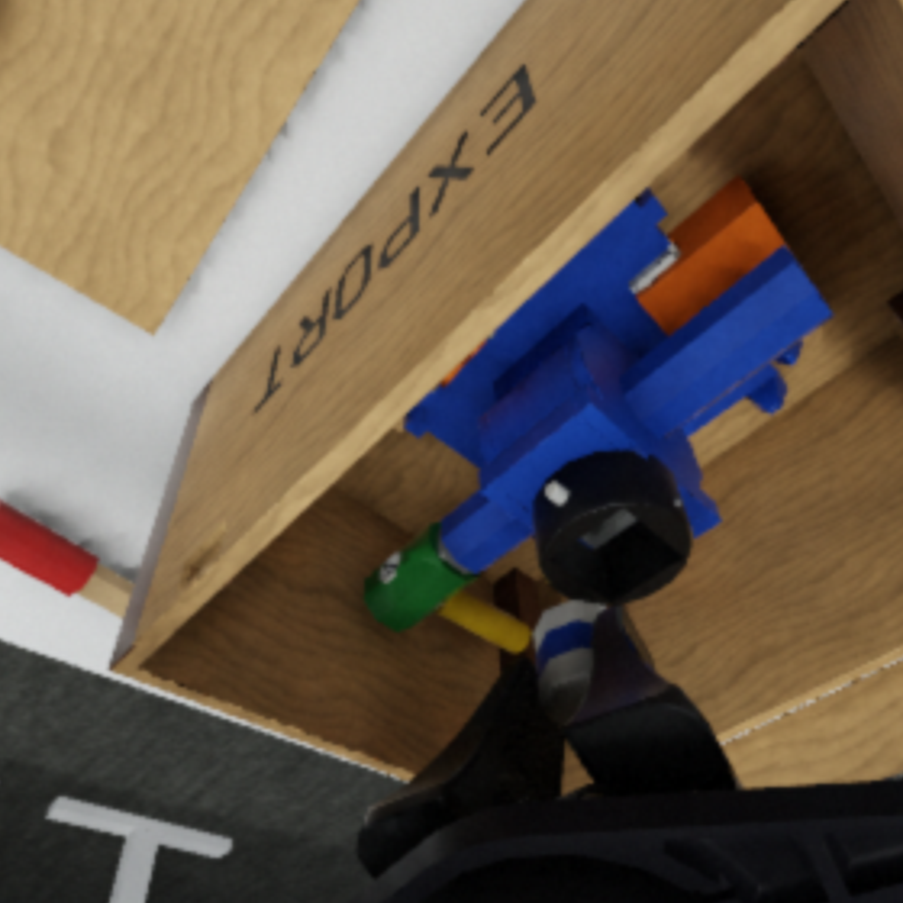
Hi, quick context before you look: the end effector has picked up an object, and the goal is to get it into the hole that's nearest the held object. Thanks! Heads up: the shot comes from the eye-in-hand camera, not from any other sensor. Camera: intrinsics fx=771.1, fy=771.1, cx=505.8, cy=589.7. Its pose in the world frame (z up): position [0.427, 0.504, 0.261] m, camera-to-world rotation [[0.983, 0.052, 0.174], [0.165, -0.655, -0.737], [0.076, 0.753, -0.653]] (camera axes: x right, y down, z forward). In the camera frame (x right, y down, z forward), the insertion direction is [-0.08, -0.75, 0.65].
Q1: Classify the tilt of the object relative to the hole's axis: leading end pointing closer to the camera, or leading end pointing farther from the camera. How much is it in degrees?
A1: 7° farther

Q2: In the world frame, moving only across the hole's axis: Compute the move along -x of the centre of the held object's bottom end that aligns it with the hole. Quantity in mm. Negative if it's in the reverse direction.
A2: -13

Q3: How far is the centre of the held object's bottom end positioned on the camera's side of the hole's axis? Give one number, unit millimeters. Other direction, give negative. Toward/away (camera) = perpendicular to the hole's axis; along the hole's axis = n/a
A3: -4

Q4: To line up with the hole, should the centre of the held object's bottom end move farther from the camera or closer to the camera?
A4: Closer

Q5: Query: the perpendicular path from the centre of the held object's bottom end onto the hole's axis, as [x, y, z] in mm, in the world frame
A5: [13.3, 9.4, 0.0]

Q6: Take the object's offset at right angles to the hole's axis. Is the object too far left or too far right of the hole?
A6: left

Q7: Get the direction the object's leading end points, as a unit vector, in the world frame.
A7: [0.06, -0.11, -0.99]

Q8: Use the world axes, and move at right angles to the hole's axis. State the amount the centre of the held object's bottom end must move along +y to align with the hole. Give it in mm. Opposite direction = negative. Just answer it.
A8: 9

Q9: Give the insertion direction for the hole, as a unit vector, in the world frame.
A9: [0.00, 0.00, -1.00]
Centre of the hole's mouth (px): [617, 558]
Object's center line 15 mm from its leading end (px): [580, 663]
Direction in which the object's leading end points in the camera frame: [-0.03, -0.68, 0.74]
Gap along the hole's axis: 18 mm
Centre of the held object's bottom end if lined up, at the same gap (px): [628, 605]
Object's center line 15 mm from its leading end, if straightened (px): [581, 667]
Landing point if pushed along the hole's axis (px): [566, 577]
